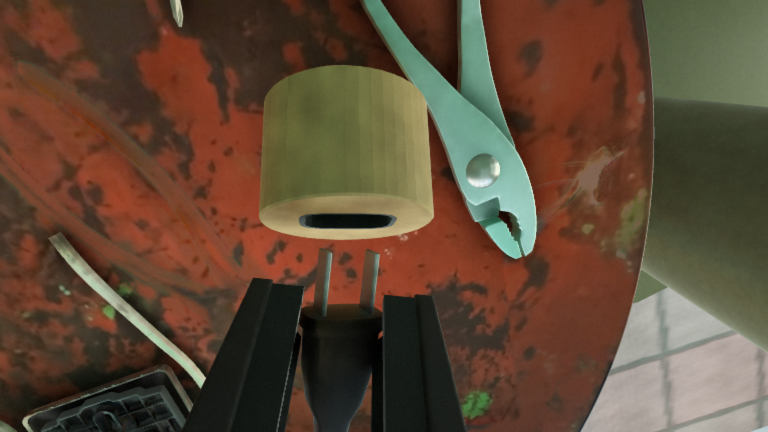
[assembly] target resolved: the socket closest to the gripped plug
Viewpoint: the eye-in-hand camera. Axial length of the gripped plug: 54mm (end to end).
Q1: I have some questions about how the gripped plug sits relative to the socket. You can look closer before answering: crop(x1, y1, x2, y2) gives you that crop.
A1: crop(170, 52, 550, 432)
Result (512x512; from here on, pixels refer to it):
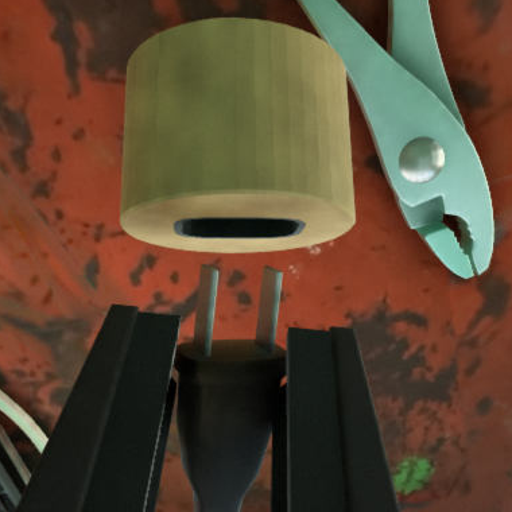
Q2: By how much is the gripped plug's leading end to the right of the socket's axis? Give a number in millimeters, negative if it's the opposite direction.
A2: 0.4
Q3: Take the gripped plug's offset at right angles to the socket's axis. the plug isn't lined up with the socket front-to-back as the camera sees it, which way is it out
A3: forward, toward the camera
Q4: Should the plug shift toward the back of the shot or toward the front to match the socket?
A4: Toward the back
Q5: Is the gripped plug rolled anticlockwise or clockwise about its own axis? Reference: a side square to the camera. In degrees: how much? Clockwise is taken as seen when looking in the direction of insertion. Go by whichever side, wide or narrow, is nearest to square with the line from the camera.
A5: Clockwise, 25°
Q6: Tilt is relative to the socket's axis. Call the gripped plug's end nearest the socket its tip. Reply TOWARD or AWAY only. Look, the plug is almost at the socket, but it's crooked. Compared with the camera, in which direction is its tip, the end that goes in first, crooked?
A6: TOWARD
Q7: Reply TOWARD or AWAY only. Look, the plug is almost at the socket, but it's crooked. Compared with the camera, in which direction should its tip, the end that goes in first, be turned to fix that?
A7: AWAY
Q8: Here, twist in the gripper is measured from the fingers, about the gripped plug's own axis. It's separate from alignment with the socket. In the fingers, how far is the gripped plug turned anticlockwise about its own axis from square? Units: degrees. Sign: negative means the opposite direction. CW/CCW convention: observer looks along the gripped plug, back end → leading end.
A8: -23
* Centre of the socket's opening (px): (239, 228)
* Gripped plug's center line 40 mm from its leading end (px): (220, 468)
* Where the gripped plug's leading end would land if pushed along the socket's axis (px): (241, 218)
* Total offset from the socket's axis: 8.1 mm
